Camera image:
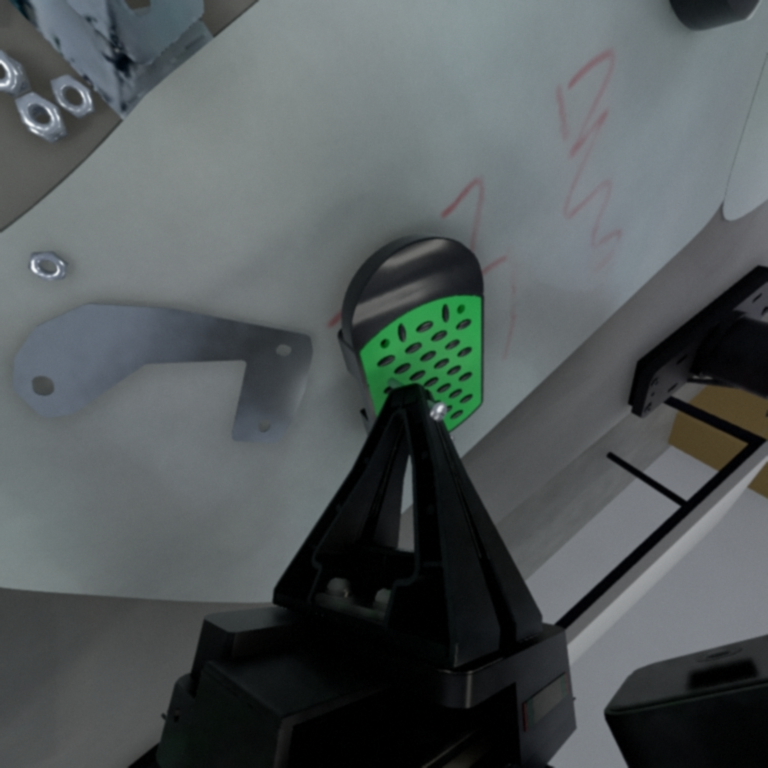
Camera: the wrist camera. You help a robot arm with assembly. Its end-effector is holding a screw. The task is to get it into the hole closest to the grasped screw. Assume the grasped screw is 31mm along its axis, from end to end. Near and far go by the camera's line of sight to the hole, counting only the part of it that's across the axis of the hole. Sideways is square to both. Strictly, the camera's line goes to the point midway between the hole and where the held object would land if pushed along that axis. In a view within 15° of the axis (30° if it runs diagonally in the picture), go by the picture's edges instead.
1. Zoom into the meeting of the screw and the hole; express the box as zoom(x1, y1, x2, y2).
zoom(310, 300, 450, 440)
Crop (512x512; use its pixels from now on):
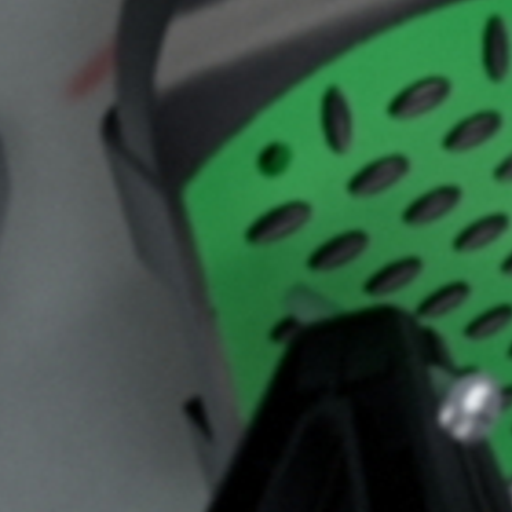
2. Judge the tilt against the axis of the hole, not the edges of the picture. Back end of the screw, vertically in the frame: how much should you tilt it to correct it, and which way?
7°, down
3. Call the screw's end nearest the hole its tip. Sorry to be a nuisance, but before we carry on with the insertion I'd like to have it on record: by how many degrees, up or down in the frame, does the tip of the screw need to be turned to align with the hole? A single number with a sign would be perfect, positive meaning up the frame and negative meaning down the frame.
+7°
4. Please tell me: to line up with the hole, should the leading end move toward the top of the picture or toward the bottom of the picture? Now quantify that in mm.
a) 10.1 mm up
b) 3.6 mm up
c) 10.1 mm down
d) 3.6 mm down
a
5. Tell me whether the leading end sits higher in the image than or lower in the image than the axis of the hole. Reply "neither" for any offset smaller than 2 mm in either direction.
Lower
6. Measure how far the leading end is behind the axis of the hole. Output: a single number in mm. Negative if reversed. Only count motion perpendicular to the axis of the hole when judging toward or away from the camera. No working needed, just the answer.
12.1
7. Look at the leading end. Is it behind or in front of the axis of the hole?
Behind
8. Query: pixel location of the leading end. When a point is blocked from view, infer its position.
(296,298)
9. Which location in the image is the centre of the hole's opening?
(274,159)
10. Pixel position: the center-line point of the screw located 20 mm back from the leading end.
(406,370)
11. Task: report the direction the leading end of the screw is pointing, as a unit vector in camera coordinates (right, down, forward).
[-0.55, -0.37, 0.74]
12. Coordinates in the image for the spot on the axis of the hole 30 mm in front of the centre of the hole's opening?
(430,286)
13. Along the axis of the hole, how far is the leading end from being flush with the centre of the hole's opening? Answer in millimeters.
4.5 mm
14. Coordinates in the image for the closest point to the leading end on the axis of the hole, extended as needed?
(294,176)
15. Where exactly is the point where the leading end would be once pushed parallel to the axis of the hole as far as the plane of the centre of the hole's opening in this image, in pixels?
(277,280)
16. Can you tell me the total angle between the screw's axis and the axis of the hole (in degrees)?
7
